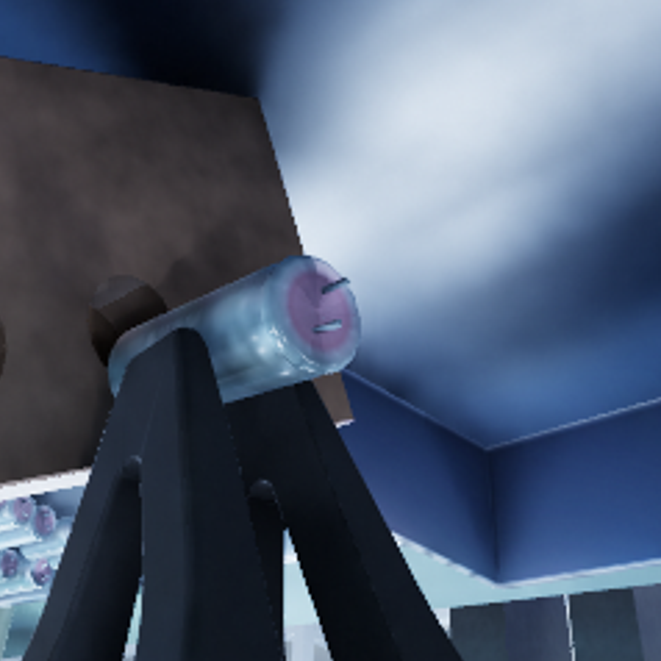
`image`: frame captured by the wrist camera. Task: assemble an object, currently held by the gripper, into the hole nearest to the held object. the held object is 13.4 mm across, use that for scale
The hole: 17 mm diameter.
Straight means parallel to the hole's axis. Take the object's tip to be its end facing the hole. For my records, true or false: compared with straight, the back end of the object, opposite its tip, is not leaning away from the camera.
True

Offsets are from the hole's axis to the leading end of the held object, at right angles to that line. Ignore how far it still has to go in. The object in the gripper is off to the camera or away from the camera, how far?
To the camera, 4.4 mm.

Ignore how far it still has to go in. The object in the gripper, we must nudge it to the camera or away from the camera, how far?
Away from the camera, 4.4 mm.

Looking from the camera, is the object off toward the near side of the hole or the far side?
Near side

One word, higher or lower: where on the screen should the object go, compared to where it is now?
higher

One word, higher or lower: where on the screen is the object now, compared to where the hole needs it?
lower

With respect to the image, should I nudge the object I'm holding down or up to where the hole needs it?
up
